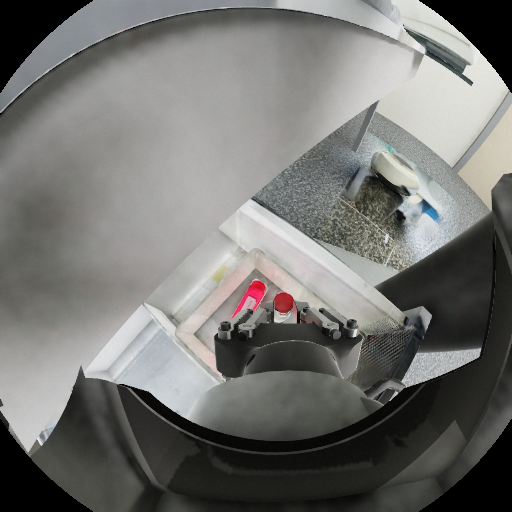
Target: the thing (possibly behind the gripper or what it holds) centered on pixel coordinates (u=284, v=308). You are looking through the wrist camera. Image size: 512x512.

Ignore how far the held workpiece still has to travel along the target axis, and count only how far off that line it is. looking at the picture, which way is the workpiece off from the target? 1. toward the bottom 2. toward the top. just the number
2
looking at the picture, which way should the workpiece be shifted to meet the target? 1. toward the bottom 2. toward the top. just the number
1
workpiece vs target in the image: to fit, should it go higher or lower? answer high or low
low
